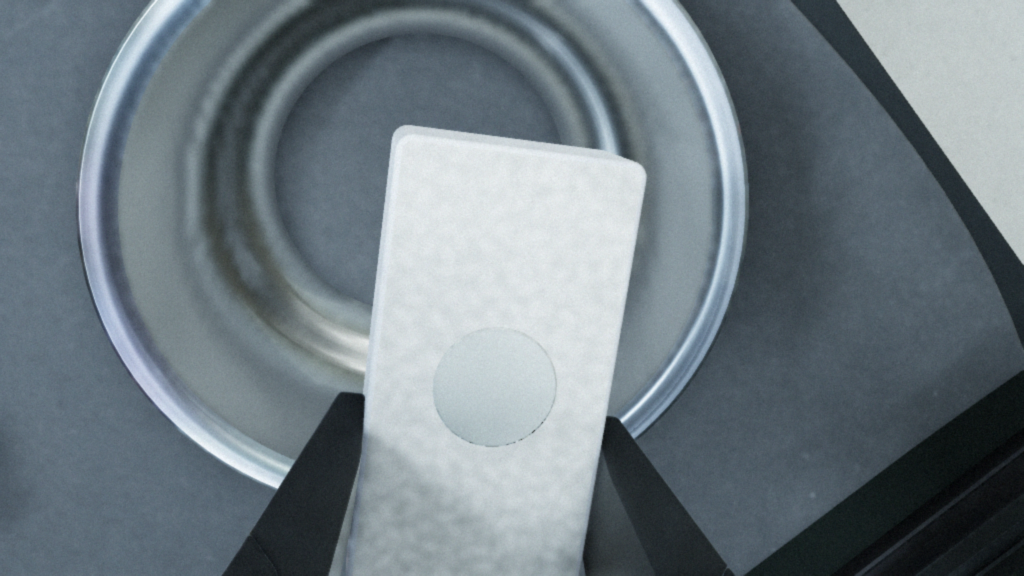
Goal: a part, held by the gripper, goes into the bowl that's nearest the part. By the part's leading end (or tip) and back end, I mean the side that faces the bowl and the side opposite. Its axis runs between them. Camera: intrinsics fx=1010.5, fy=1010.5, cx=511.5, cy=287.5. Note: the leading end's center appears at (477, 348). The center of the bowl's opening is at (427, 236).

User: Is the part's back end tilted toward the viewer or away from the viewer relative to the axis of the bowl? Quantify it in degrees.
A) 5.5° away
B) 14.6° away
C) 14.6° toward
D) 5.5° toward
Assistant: D
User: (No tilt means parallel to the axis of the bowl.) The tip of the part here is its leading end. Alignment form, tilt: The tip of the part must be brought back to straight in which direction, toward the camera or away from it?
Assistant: The tip must be brought back 5.5° toward the camera.
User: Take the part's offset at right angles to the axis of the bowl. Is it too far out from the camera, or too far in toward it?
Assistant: Too far out from the camera, 10.7 mm.
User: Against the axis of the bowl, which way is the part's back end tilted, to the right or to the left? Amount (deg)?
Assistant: Right, 2.6°
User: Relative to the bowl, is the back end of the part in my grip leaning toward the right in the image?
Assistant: Yes
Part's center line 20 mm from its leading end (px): (491, 386)
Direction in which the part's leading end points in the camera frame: [-0.14, -0.22, 0.97]
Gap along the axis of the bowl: 34.0 mm
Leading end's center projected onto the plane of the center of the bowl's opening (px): (465, 283)
